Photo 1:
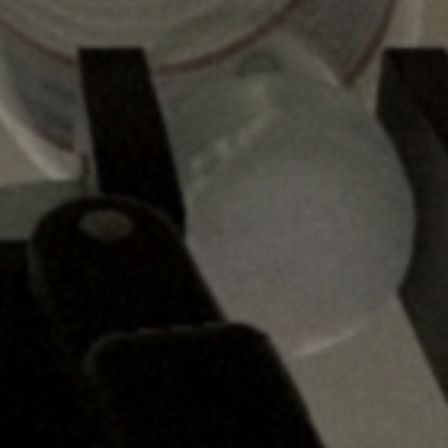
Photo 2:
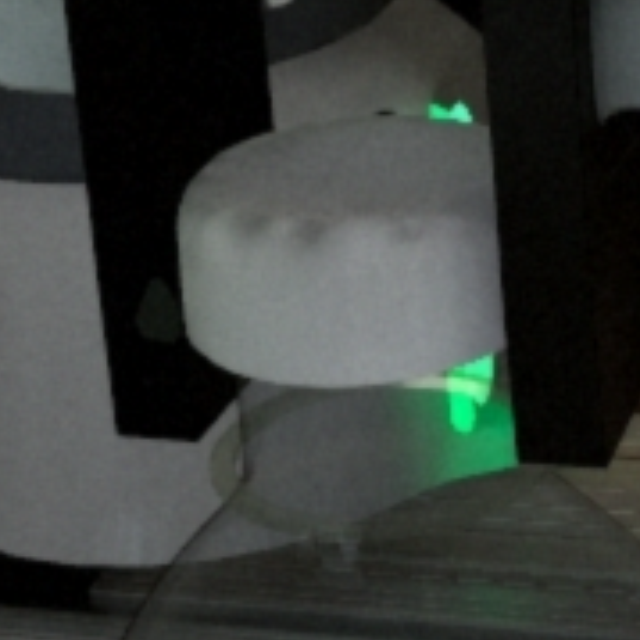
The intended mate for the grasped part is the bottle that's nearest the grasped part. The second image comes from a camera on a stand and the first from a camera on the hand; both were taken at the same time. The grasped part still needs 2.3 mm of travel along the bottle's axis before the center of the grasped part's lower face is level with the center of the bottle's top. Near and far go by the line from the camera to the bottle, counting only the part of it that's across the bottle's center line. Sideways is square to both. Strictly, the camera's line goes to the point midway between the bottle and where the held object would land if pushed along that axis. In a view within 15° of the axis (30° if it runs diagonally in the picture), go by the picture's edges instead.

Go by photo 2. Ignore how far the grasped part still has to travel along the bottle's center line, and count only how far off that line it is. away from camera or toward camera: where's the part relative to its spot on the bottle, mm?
toward camera, 1.9 mm
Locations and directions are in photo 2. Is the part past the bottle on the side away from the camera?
No
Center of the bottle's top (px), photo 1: (256, 169)
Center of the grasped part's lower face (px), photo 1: (263, 195)
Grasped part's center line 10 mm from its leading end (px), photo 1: (280, 243)
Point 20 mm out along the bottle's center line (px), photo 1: (292, 268)
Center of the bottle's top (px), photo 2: (374, 327)
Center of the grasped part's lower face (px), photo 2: (369, 309)
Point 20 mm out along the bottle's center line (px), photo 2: (352, 84)
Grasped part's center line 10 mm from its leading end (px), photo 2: (358, 187)
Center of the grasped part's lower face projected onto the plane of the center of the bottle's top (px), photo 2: (372, 337)
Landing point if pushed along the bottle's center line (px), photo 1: (259, 184)
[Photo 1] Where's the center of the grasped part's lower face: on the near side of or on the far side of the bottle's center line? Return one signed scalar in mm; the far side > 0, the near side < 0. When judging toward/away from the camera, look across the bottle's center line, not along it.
1.9
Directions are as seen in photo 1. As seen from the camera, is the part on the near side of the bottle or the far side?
far
